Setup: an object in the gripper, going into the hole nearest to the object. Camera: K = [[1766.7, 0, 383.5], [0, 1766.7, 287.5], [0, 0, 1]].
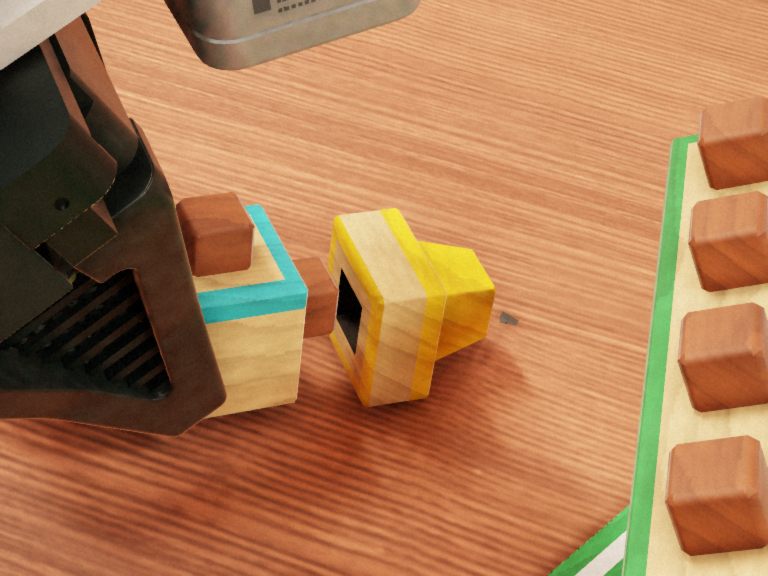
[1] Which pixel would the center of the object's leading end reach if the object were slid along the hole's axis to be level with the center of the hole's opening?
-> x=354, y=291
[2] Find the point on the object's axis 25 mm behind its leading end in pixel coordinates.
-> x=218, y=311
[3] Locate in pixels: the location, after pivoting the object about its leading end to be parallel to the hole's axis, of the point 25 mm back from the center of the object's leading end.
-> x=217, y=309
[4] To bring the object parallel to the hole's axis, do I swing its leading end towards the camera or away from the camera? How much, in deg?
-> Towards, 1°
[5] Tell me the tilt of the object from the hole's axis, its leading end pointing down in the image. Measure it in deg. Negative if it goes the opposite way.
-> -1
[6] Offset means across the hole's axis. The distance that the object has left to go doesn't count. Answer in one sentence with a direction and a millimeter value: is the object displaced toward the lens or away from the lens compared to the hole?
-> It is displaced 6 mm toward the lens.
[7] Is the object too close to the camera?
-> Yes.
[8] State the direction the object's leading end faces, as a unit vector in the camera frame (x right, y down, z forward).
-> [0.93, -0.15, 0.35]
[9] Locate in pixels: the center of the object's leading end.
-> x=328, y=294
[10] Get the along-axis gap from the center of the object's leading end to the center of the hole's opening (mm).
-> 6 mm
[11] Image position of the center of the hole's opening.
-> x=348, y=311
